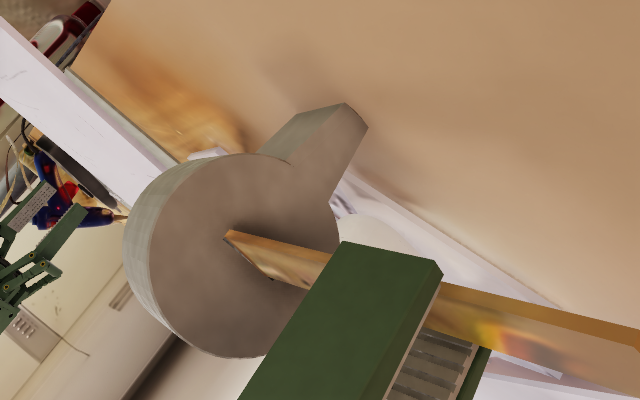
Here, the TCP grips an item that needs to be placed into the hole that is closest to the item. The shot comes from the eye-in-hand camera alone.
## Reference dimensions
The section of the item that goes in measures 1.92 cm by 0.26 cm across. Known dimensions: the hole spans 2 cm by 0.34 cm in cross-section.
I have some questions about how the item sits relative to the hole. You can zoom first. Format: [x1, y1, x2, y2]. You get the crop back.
[160, 130, 360, 330]
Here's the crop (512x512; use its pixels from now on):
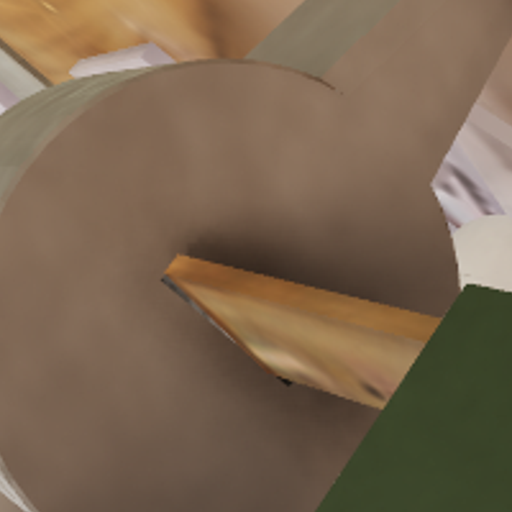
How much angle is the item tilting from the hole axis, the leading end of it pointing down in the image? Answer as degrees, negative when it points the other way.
-1
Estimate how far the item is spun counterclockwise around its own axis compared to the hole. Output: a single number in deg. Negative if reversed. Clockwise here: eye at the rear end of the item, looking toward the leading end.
-1
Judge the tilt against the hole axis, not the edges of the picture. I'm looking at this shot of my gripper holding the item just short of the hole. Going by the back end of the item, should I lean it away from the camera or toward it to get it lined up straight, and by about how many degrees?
Toward the camera, 19°
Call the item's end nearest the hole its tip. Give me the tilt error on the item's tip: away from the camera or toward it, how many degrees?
Toward the camera, 19°
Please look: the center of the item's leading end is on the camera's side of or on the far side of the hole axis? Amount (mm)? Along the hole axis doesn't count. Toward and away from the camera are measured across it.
3.8 mm to the camera's side
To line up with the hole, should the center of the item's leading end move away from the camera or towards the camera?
away
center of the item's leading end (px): (220, 314)
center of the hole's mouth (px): (235, 323)
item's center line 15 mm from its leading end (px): (313, 340)
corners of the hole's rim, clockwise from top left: (179, 256), (306, 363), (288, 387), (160, 280)
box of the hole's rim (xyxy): [160, 256, 306, 387]
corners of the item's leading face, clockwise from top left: (177, 253), (273, 352), (261, 370), (164, 272)
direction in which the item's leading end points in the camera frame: [-0.72, -0.12, 0.69]
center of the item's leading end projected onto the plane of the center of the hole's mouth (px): (205, 310)
